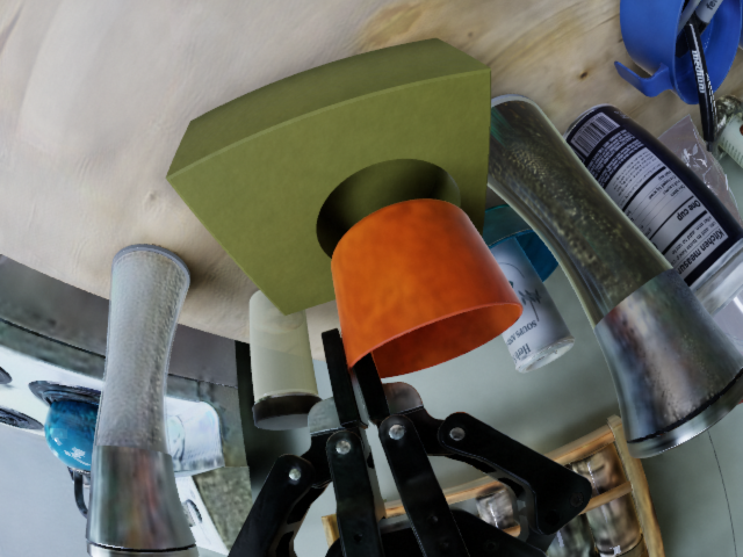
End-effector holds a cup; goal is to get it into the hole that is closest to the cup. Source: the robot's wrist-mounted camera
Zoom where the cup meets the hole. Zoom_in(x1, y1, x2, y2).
zoom_in(230, 110, 520, 400)
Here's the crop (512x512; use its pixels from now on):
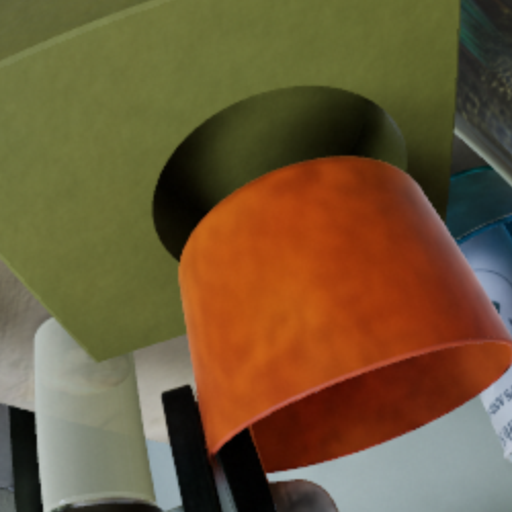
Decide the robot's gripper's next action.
Tilt the cup's rear end 6 degrees toward the viewer, pivoting on its leading end. Move the cup 3.6 mm toward the viewer. Then guide it straight in.
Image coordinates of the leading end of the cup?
[300, 237]
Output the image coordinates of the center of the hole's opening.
[285, 198]
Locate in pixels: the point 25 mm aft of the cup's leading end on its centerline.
[333, 320]
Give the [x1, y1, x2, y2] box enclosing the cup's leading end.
[183, 151, 410, 300]
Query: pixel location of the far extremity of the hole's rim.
[314, 268]
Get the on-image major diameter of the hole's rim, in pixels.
264
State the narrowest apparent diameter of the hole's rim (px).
182
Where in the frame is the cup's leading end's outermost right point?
[410, 194]
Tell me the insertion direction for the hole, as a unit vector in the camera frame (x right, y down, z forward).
[-0.24, -0.79, 0.57]
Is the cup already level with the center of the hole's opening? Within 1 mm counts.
No
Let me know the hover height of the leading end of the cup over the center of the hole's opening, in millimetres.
11.5
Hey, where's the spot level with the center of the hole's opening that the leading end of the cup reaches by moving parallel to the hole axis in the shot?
[288, 206]
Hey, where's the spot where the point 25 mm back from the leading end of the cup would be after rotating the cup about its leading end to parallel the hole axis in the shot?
[331, 315]
